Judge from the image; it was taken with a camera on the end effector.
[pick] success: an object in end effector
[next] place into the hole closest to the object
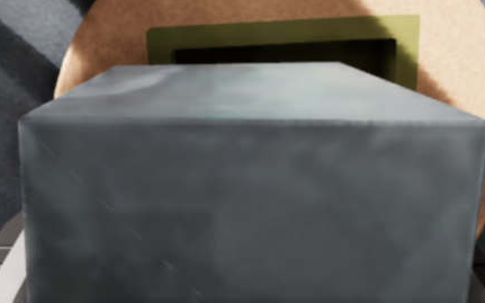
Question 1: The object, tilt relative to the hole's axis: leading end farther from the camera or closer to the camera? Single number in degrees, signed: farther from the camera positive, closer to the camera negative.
1.4

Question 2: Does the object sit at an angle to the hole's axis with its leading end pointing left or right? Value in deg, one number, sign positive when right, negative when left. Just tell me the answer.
0.2

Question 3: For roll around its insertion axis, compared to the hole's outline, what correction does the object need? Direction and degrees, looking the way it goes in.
Counterclockwise 2.1°

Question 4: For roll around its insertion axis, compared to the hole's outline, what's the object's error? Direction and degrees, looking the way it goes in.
Clockwise 2.1°

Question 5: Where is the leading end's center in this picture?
(228, 170)

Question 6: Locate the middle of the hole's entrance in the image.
(286, 151)

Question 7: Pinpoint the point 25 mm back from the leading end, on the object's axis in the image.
(229, 210)

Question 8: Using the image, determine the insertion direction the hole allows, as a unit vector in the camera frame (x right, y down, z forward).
[-0.03, -0.20, 0.98]

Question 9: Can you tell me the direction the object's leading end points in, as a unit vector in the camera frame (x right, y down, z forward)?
[-0.02, -0.18, 0.98]

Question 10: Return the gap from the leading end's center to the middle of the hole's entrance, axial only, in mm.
8.7

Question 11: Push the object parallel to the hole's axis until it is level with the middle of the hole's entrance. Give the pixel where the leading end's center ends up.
(228, 159)

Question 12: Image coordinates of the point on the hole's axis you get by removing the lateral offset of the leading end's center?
(290, 162)

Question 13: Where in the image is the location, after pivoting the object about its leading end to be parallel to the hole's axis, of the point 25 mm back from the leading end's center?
(230, 212)
